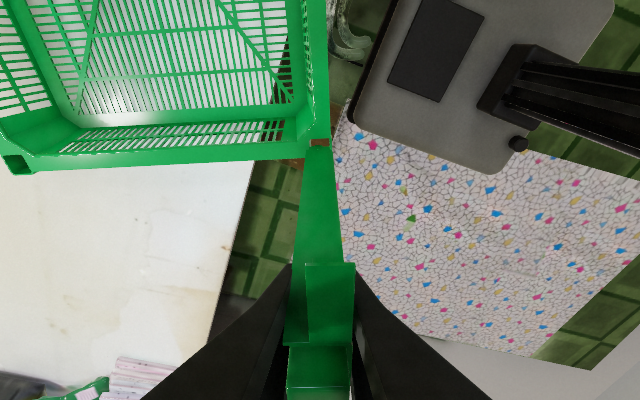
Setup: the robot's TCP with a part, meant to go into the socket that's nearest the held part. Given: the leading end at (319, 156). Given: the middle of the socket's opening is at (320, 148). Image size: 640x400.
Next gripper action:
Shift the part 2.5 mm towards the camera. Then push it straight in.
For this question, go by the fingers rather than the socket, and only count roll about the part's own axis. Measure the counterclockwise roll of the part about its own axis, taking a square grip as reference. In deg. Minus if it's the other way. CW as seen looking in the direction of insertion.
0
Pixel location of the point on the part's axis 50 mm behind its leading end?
(319, 186)
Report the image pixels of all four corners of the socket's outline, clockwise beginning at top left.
(309, 139), (330, 138), (330, 157), (310, 158)
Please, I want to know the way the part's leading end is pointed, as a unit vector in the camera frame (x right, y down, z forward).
[0.00, -0.49, 0.87]
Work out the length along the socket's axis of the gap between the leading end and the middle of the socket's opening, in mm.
9.8 mm
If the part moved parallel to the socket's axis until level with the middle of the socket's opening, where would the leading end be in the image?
(319, 151)
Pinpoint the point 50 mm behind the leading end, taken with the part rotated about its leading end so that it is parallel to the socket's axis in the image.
(319, 185)
